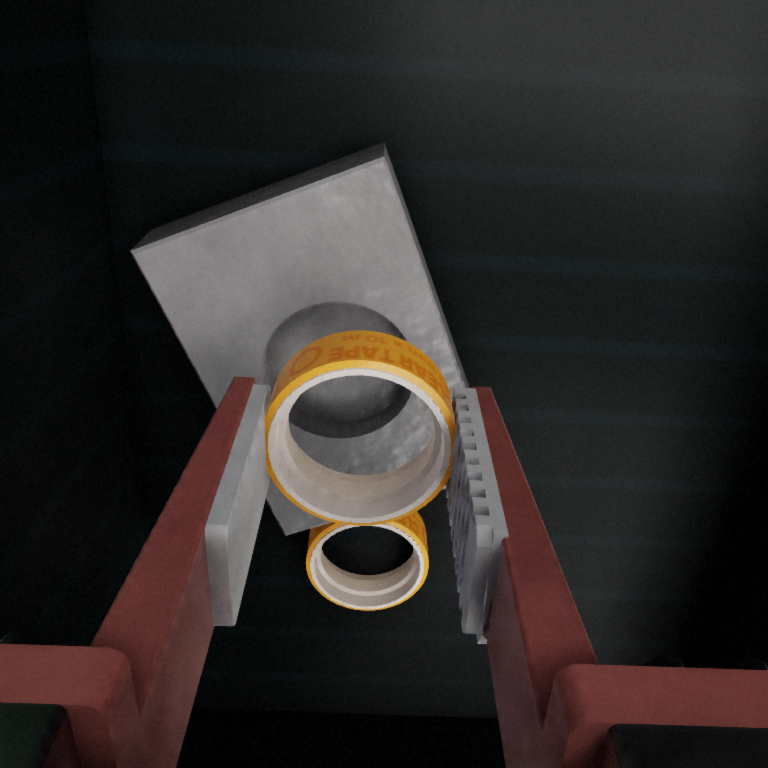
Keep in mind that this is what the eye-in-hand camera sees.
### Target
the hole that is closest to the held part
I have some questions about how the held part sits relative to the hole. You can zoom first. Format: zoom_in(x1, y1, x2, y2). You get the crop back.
zoom_in(230, 140, 650, 560)
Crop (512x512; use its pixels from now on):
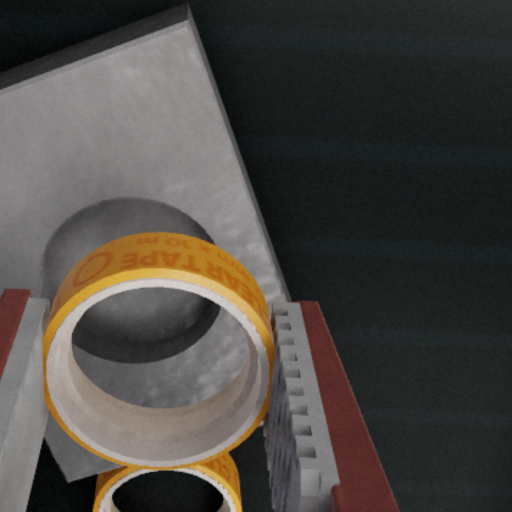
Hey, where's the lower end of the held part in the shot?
(160, 330)
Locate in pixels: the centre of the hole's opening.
(132, 284)
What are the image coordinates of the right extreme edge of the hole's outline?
(225, 292)
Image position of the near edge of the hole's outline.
(138, 197)
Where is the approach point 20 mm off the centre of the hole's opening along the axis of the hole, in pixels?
(126, 338)
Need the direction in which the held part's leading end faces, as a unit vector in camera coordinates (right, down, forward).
[0.00, -0.47, 0.88]
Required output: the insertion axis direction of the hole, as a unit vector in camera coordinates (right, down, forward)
[0.00, -0.47, 0.88]
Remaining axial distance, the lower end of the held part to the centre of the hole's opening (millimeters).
30.7 mm
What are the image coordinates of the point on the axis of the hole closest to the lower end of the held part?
(122, 372)
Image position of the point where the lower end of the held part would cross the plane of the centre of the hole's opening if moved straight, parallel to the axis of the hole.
(164, 247)
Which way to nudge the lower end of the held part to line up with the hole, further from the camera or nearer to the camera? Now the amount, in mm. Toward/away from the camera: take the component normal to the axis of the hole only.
8.3 mm further
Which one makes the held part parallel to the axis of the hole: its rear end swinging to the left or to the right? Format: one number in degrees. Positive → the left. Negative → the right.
0
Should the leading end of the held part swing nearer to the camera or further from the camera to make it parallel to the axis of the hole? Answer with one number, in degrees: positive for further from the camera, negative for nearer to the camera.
0
